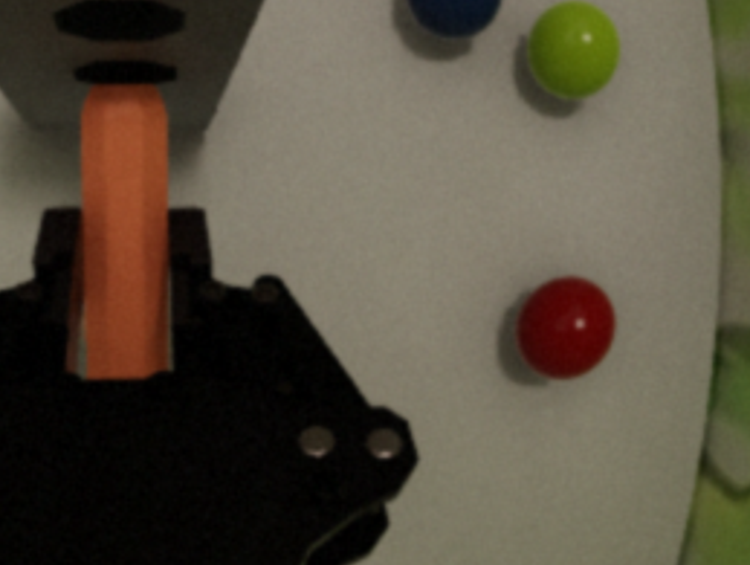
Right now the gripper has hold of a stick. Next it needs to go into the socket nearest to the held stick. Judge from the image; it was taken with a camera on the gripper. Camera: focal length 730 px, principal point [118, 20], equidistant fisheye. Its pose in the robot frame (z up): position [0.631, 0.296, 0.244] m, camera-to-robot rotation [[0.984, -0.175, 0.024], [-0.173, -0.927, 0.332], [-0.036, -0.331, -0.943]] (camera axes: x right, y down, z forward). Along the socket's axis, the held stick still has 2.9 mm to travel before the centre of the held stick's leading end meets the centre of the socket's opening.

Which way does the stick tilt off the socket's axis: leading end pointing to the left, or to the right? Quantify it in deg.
1 degree left

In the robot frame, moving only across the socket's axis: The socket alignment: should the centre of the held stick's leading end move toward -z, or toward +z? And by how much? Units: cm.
Unclear from this view: somewhere between 0.8 cm -z and 0.3 cm +z. A closer look or another angle would help.

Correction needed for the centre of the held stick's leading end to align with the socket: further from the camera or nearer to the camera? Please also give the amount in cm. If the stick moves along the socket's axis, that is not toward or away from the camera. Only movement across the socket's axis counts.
Unclear from this view: probably between 0.1 cm nearer and 1.0 cm further. I'd look again from closer, or from another side.

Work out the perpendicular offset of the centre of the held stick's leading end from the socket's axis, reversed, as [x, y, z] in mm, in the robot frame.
[0.2, 0.0, -2.0]

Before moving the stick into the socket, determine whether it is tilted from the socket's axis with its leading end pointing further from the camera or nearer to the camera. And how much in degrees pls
14 degrees nearer

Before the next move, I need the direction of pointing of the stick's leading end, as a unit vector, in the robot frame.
[0.16, 0.96, 0.25]

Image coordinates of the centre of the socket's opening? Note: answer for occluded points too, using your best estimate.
[125, 74]

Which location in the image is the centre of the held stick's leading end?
[123, 84]

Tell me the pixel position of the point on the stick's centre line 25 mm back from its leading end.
[125, 196]

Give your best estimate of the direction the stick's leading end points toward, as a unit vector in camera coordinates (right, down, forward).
[-0.01, -1.00, 0.09]

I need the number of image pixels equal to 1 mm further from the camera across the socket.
1.1

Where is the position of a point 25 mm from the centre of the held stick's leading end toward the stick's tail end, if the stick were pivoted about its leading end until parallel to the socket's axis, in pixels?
[123, 196]

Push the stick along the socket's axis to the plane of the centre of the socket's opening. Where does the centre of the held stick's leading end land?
[123, 72]
